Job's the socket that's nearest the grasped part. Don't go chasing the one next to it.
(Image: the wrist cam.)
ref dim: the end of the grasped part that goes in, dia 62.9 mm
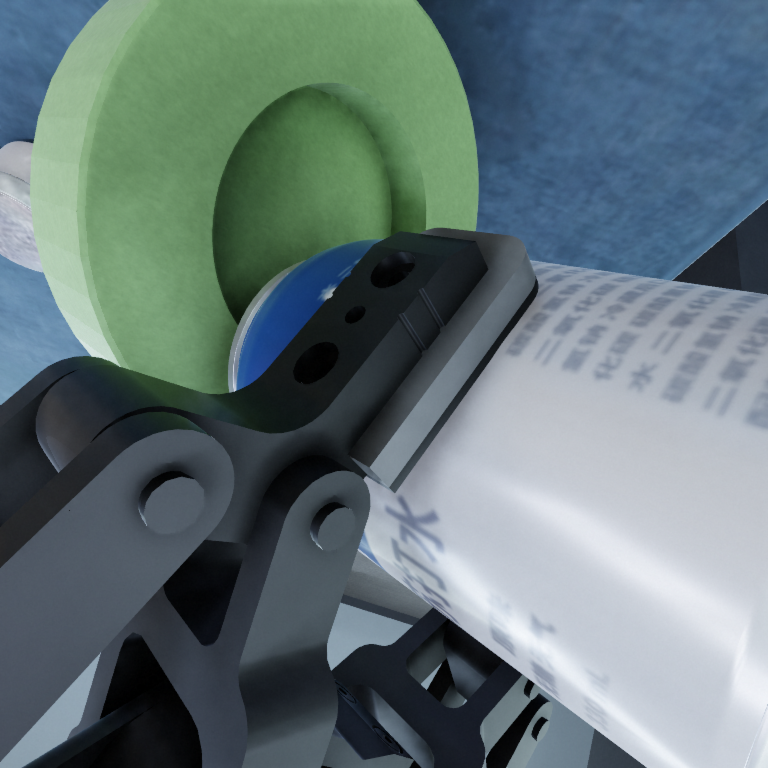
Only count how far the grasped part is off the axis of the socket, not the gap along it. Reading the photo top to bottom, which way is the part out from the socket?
Toward the bottom

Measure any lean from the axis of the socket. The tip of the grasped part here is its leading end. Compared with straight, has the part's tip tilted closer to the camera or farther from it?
Farther from the camera.

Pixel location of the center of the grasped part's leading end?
(321, 361)

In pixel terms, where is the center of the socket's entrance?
(336, 237)

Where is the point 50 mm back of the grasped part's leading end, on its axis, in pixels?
(473, 424)

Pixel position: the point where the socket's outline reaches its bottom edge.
(295, 365)

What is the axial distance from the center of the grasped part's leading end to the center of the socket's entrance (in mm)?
4.9 mm

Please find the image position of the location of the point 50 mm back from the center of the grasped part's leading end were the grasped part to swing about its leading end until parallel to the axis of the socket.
(479, 432)

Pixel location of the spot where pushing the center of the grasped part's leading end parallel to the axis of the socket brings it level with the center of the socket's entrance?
(310, 355)

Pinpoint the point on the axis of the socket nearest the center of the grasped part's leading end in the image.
(349, 240)
